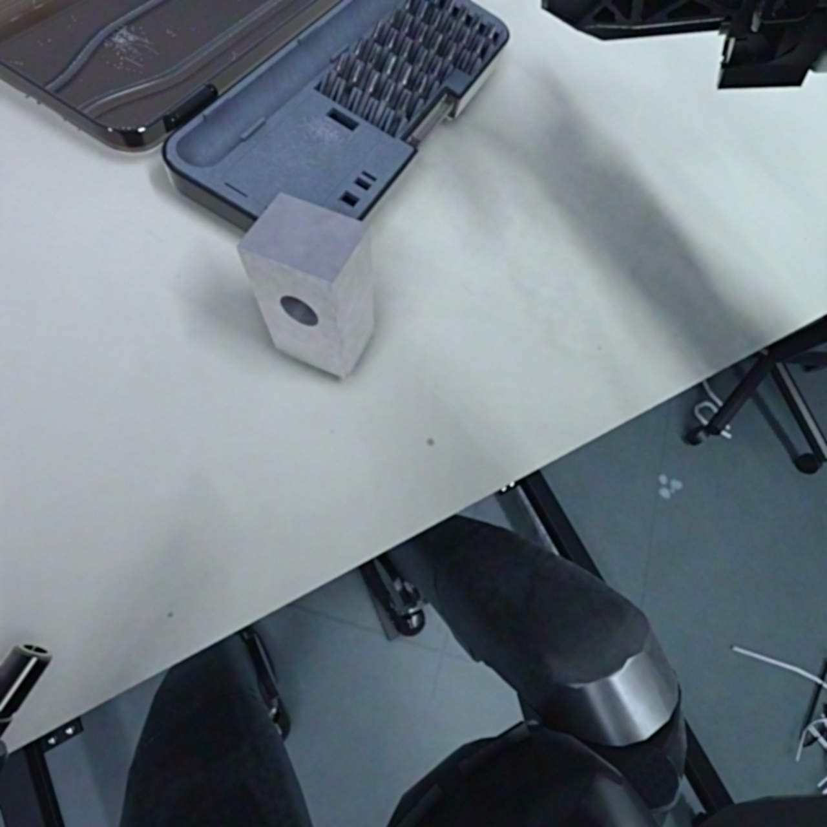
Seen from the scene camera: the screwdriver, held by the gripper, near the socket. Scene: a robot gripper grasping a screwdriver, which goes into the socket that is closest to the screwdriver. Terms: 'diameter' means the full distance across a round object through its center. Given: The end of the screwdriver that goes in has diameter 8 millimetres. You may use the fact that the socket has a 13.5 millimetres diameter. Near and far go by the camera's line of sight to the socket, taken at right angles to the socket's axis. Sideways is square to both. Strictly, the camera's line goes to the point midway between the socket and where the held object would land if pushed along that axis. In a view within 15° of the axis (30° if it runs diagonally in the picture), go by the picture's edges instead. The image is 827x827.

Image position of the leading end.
(35, 649)
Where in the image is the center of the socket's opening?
(299, 311)
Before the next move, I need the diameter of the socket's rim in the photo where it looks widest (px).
45 px
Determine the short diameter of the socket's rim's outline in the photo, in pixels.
20 px
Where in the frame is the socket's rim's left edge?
(280, 298)
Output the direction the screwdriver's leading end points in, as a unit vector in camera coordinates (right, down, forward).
[0.36, -0.82, 0.44]
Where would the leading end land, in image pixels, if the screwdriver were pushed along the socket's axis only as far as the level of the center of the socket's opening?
(287, 290)
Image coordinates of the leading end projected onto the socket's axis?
(72, 650)
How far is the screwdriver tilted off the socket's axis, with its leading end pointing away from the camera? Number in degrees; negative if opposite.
2
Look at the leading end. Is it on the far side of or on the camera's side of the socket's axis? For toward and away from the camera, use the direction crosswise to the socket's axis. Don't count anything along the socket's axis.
camera's side
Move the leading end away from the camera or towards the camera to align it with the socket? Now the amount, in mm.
away, 6.4 mm
